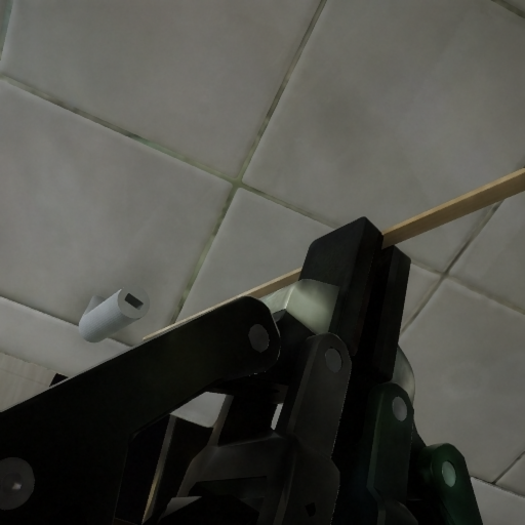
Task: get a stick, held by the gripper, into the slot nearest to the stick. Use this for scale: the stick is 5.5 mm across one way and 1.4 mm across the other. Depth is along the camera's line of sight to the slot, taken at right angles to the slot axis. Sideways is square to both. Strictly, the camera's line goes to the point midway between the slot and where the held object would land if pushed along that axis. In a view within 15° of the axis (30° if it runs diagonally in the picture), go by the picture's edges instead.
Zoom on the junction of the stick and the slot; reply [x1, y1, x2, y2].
[20, 270, 200, 450]
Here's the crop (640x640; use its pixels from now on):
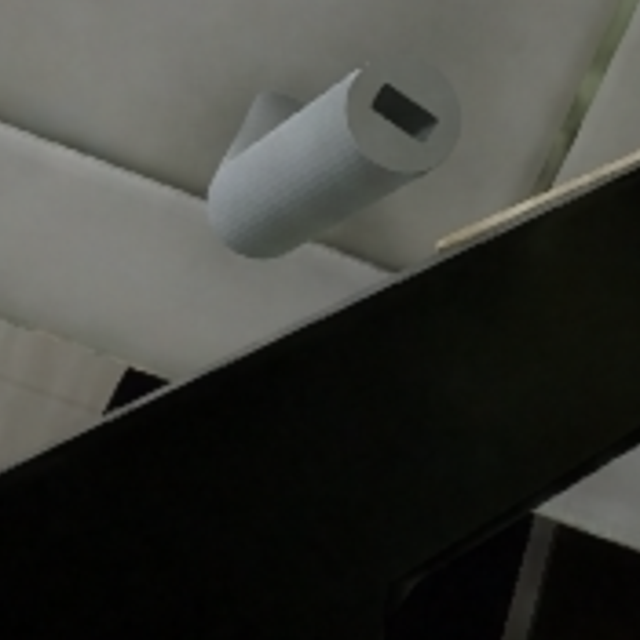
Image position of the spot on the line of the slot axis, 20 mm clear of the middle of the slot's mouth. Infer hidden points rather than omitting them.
(475, 67)
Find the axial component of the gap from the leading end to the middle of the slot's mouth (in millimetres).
3.3
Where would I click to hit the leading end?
(457, 252)
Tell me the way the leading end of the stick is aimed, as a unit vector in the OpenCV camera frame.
[-0.62, 0.30, 0.72]
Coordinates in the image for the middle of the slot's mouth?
(404, 113)
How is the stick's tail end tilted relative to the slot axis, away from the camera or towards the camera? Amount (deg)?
Hard to tell from this view: probably between 24.0° towards and 15.0° away. I'd look again from closer, or from another side.
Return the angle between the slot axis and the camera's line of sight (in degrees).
27.3
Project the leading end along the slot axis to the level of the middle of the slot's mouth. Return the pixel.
(446, 258)
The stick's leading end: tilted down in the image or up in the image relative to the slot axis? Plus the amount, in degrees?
Hard to tell from this view: somewhere between 16.0° up and 23.0° down. I'd look again from closer, or from another side.
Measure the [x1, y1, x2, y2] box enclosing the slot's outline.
[369, 81, 439, 145]
